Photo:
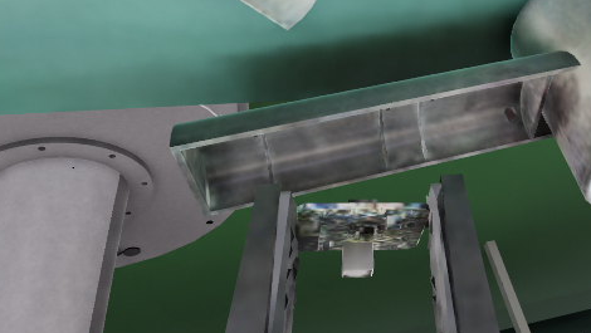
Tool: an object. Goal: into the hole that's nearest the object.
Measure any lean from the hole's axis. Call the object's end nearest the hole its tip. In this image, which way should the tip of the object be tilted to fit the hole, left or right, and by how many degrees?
Left, 11 degrees
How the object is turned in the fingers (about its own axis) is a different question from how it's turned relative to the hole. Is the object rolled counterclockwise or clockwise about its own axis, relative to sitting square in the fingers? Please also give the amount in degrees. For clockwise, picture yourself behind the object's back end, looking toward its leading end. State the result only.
clockwise, 7 degrees
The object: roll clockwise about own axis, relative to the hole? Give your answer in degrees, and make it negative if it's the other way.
7
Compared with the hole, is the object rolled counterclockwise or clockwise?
clockwise
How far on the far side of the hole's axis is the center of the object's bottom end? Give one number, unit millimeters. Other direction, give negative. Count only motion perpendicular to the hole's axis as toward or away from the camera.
-8.0
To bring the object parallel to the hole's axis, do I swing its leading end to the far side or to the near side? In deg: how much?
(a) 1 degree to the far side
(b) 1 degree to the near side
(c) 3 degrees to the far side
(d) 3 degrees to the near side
c
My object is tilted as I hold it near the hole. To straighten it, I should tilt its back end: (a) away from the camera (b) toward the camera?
b
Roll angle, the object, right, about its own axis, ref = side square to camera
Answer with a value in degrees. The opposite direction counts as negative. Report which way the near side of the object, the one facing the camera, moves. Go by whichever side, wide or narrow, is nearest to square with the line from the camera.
5
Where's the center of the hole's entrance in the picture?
(379,143)
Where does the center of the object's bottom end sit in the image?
(362,205)
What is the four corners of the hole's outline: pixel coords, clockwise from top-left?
(179,150), (549,75), (530,139), (209,212)
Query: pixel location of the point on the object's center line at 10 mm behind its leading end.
(362,254)
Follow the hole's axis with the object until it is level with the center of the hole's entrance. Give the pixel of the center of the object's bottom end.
(346,133)
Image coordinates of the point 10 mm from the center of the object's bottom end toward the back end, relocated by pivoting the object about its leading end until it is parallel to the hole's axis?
(372,251)
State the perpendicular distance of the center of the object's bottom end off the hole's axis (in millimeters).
10.7 mm
